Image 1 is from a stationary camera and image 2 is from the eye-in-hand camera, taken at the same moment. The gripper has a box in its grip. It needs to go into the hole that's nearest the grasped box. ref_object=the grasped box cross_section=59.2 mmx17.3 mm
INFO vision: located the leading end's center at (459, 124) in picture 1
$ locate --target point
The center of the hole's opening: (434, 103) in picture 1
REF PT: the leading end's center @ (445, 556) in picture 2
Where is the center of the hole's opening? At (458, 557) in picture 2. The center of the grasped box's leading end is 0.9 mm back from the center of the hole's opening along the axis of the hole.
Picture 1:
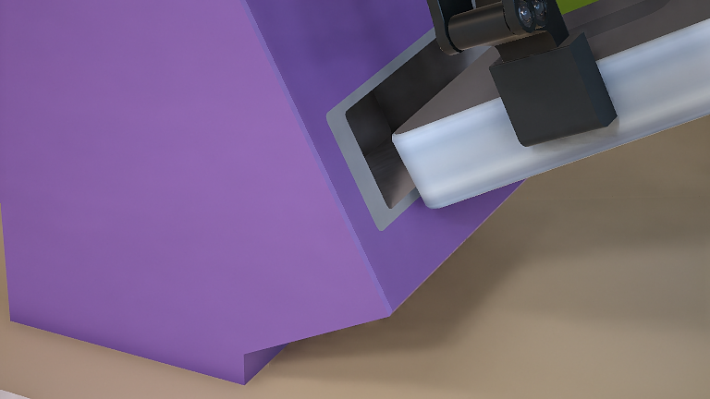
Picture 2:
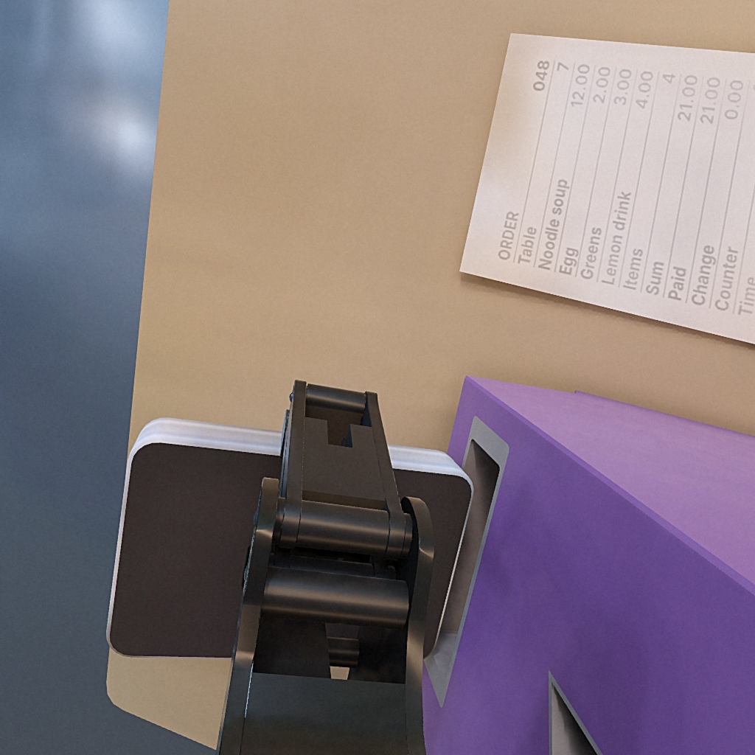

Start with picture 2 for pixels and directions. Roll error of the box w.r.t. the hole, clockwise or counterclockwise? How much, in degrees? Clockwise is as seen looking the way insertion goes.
counterclockwise, 0.5°
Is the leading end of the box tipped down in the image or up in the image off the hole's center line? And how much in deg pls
up, 1.2°
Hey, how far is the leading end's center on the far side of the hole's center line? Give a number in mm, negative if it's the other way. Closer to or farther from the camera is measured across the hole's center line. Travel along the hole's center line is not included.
+7.9
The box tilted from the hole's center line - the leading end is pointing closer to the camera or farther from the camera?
farther
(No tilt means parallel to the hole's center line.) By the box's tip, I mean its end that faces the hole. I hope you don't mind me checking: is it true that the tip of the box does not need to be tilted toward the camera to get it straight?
No
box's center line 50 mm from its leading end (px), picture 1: (655, 51)
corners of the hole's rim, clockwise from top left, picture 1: (343, 113), (476, 5), (516, 94), (389, 210)
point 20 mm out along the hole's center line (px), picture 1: (512, 78)
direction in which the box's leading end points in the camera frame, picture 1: [-0.77, 0.28, 0.58]
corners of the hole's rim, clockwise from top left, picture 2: (471, 437), (500, 466), (444, 684), (424, 631)
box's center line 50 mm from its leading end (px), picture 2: (274, 544)
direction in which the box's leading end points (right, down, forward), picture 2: [0.95, 0.15, 0.26]
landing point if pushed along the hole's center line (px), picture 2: (448, 557)
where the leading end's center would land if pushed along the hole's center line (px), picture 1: (455, 125)
